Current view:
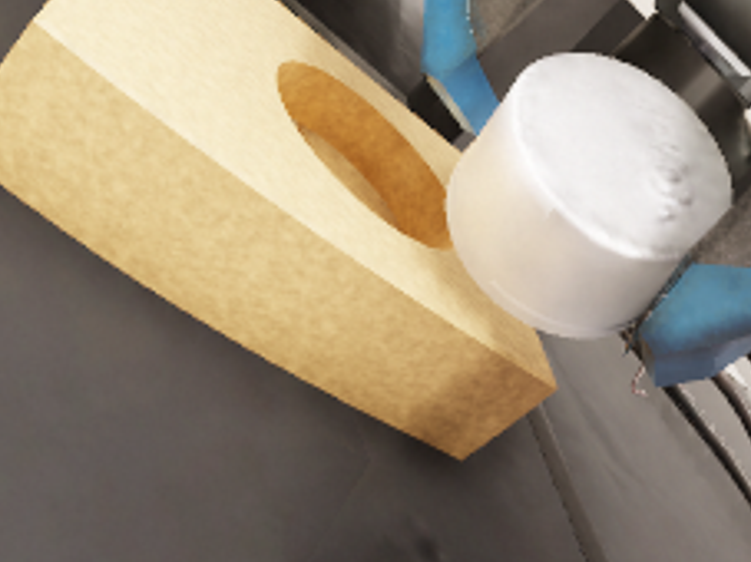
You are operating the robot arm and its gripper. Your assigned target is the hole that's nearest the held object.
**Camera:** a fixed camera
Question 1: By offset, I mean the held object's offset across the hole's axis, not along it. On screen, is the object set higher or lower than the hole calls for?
lower

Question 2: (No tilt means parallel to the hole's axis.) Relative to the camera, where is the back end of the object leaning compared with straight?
Toward the camera

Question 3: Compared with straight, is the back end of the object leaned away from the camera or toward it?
Toward the camera

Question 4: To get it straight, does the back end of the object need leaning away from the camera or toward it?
Away from the camera

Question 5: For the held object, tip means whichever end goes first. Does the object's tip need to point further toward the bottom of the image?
No

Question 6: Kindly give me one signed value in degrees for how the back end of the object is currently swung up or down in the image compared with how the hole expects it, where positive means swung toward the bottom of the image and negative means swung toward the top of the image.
-9°

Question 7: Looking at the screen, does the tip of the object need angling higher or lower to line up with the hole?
Higher
